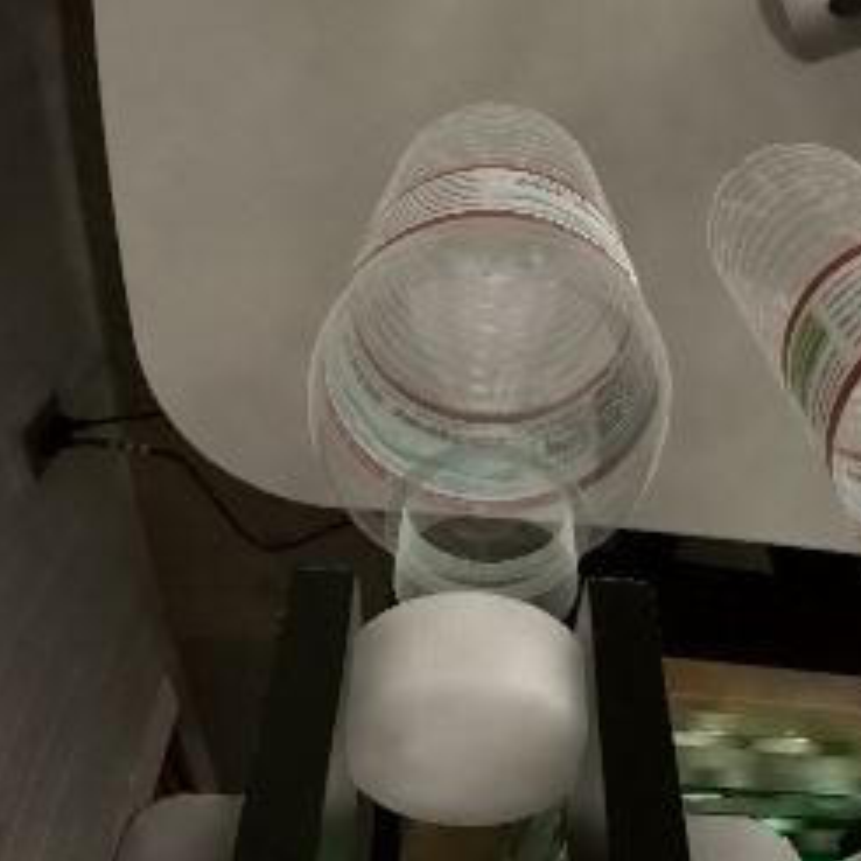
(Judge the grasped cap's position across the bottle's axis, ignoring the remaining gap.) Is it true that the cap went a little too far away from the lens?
No
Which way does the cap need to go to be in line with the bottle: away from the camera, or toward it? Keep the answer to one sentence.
It needs to go away from the camera.
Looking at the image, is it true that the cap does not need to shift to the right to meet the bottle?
No
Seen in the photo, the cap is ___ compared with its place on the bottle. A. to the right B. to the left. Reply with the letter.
B
